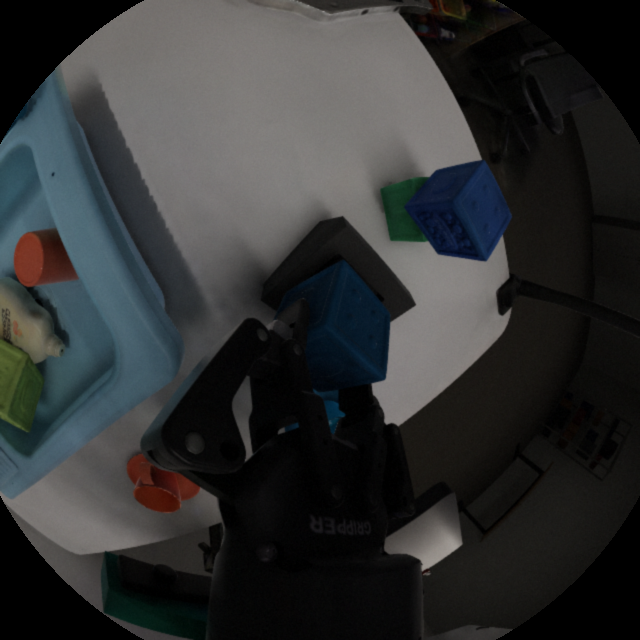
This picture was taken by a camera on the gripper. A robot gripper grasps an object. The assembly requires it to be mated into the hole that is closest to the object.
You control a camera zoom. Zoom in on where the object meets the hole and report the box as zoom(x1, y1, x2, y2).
zoom(260, 190, 470, 400)
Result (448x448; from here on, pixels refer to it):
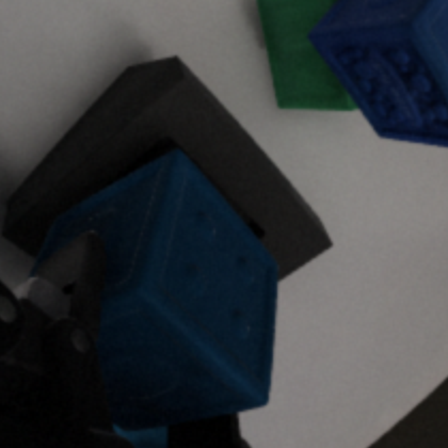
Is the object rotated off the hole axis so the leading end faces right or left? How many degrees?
right, 16°
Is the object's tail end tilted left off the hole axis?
yes
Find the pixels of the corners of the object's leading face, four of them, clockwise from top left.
(54, 216), (179, 143), (280, 262), (156, 308)
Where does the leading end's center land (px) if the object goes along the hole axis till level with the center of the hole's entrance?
(162, 216)
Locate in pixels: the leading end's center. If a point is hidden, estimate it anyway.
(166, 238)
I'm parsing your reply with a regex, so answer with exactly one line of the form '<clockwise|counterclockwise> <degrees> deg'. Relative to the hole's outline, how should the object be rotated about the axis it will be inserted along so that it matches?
counterclockwise 2 deg
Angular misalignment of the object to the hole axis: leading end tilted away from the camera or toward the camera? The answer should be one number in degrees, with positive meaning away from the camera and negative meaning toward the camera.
-5
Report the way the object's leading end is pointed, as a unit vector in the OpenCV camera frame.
[0.22, -0.74, 0.63]
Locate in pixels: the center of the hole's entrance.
(160, 232)
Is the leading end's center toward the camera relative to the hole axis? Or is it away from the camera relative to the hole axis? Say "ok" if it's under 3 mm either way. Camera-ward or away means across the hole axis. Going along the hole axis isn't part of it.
toward
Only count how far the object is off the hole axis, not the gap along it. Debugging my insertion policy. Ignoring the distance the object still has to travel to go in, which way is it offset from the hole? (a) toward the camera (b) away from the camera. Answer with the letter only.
a
